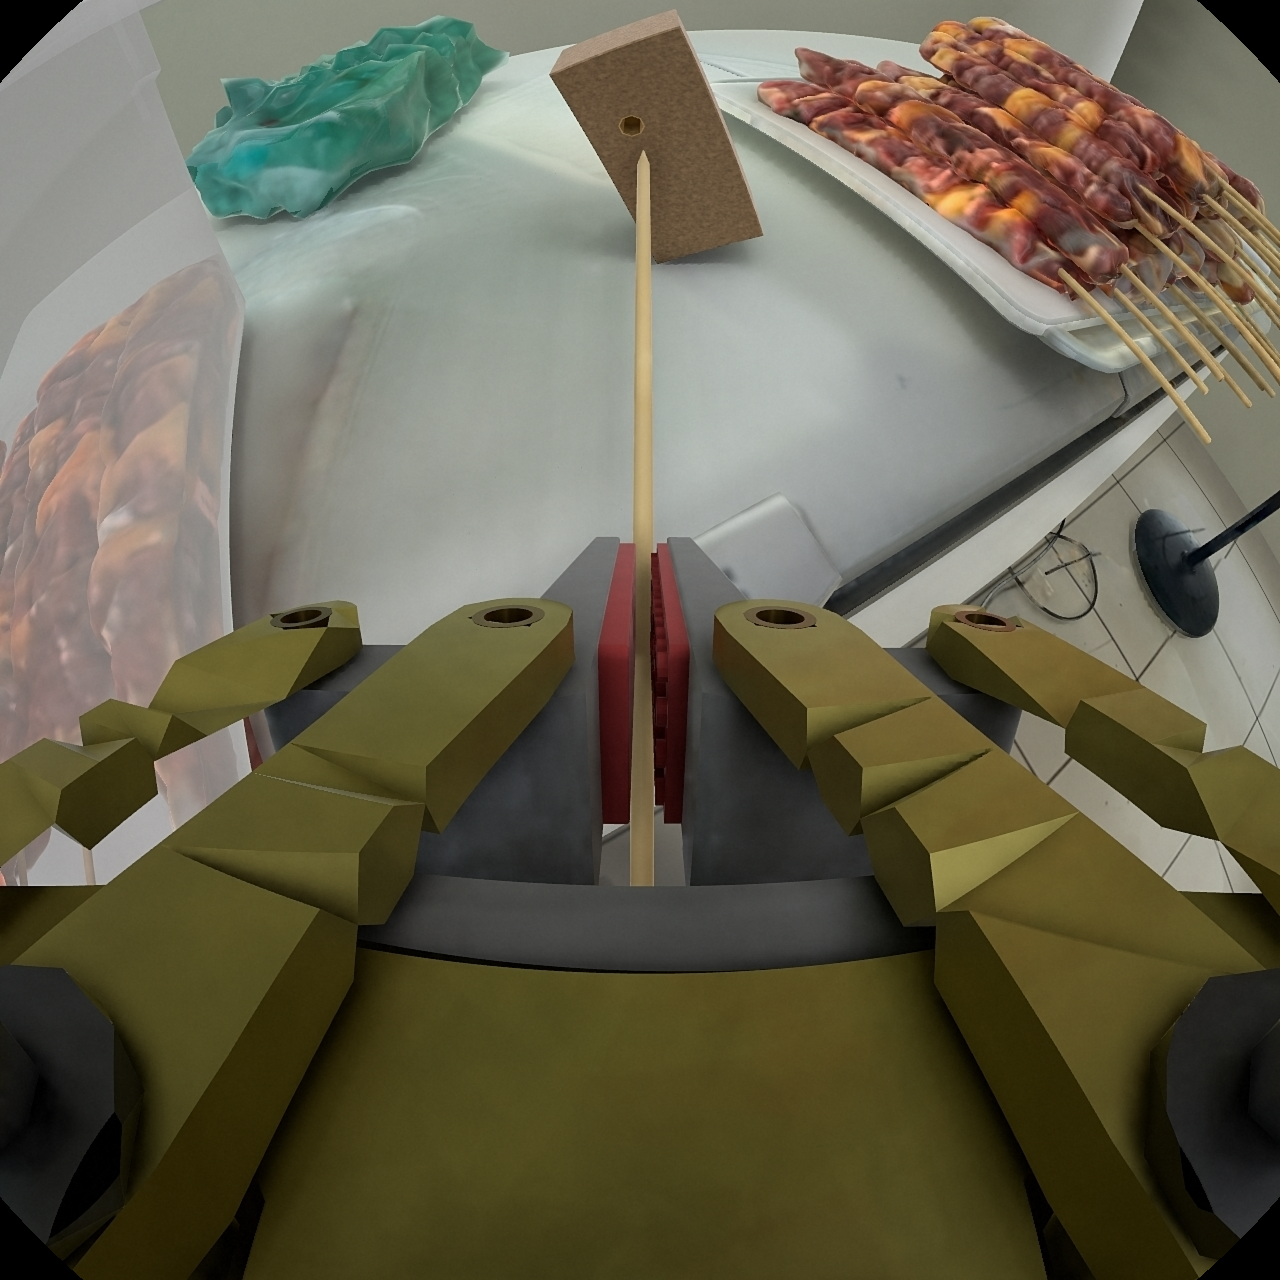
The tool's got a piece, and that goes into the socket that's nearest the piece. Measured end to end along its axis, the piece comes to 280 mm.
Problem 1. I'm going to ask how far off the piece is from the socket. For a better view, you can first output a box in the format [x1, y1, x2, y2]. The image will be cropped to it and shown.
[590, 80, 700, 190]
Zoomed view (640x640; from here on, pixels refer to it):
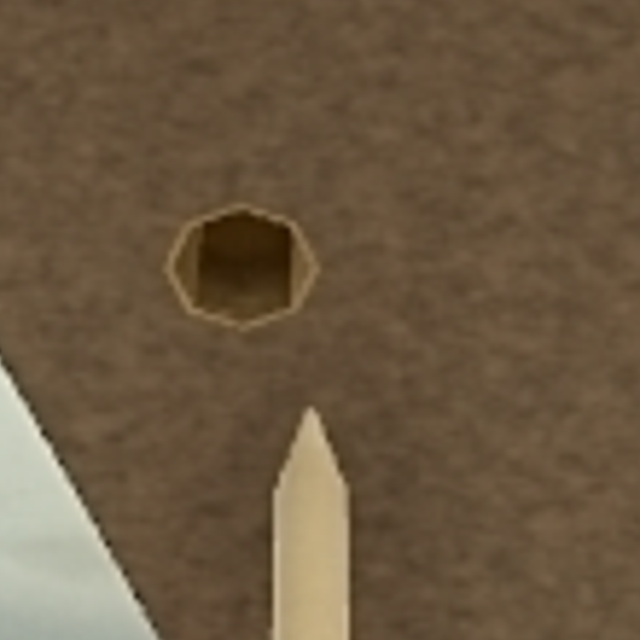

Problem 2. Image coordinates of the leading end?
[310, 411]

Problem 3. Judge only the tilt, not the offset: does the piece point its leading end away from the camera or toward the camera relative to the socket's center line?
toward

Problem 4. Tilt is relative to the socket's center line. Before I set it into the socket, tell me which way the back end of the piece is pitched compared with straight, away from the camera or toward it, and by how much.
Away from the camera by 4°

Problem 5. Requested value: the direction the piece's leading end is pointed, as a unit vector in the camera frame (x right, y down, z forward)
[0.00, -0.97, 0.26]

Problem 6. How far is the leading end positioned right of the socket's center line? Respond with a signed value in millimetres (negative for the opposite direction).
4.8

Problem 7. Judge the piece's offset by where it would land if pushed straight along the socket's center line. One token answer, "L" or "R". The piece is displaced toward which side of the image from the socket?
R

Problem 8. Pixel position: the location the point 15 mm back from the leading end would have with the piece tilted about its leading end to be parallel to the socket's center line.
[308, 497]

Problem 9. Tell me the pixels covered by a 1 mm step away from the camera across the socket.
12.9

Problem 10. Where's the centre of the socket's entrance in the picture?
[241, 267]

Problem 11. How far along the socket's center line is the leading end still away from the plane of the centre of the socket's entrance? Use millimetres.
5.7 mm

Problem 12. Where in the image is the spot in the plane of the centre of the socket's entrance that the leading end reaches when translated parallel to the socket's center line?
[311, 381]

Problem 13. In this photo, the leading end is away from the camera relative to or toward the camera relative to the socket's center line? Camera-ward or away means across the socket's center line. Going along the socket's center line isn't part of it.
away

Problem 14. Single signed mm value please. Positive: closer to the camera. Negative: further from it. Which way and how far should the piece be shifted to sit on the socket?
8.8

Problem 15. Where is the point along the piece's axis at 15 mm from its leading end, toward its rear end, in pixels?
[310, 511]

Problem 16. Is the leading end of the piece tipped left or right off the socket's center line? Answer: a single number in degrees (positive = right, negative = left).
-1

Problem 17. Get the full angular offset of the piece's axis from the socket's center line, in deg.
4 degrees
